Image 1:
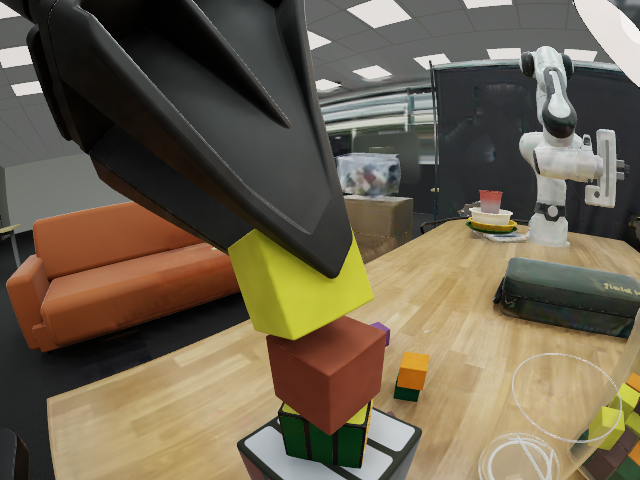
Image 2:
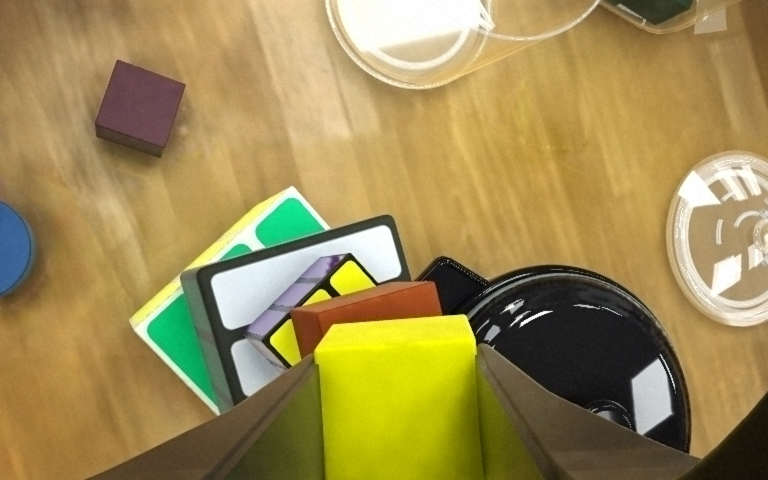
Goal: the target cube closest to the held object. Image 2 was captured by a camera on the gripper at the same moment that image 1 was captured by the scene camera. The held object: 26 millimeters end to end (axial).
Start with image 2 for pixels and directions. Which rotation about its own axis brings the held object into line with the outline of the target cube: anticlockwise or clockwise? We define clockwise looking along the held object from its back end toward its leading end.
Anticlockwise
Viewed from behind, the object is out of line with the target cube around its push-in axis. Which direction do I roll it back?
Counterclockwise
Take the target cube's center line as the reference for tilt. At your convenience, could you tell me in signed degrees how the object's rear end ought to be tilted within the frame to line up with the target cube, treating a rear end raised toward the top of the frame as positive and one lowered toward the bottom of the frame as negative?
+12°
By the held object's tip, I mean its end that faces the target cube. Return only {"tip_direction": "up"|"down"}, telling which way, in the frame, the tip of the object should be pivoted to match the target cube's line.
{"tip_direction": "down"}
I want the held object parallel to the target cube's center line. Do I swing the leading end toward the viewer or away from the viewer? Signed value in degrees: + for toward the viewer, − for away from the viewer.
19
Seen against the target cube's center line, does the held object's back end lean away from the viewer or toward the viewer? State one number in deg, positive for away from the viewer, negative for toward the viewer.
-19
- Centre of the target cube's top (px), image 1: (326, 334)
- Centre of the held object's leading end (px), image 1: (311, 317)
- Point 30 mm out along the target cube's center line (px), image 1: (323, 233)
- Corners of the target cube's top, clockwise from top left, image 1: (264, 335), (324, 306), (388, 330), (328, 376)
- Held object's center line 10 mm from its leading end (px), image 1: (299, 283)
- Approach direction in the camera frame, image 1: [0.03, 0.97, 0.24]
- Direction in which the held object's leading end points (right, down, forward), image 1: [0.31, 0.95, -0.03]
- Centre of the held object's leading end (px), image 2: (404, 385)
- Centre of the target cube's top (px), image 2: (392, 359)
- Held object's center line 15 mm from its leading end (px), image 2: (402, 406)
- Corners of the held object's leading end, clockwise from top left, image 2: (331, 323), (466, 313), (476, 447), (342, 456)
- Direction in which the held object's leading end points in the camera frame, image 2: [0.05, -0.05, 1.00]
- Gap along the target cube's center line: 7 mm
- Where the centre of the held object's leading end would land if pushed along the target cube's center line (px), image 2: (391, 381)
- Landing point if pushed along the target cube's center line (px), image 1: (312, 338)
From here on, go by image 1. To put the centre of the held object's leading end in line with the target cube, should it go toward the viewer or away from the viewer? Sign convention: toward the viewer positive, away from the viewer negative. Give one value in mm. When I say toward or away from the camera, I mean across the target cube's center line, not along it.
-2
